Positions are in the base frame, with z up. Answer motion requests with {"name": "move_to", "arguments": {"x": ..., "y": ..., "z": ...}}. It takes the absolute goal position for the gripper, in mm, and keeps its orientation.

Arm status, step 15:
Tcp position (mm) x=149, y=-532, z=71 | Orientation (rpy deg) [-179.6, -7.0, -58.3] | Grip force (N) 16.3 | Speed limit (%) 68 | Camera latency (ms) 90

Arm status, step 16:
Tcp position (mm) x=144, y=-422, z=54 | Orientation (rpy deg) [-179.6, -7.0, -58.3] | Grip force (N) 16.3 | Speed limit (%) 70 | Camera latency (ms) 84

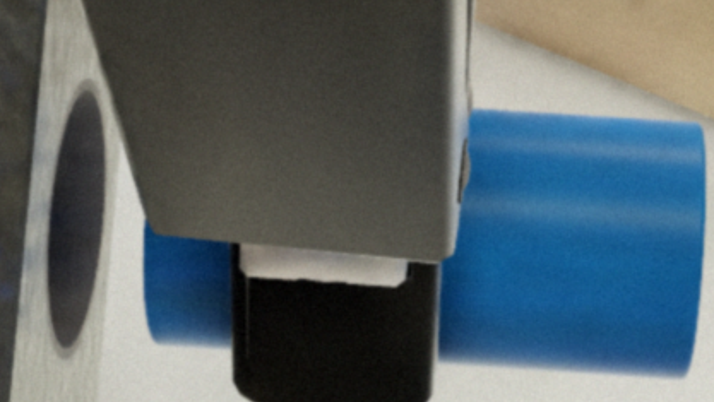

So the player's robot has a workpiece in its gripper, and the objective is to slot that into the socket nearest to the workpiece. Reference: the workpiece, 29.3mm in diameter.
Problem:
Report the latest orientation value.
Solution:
[-179.6, -7.0, -58.3]
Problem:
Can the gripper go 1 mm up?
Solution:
{"name": "move_to", "arguments": {"x": 144, "y": -422, "z": 55}}
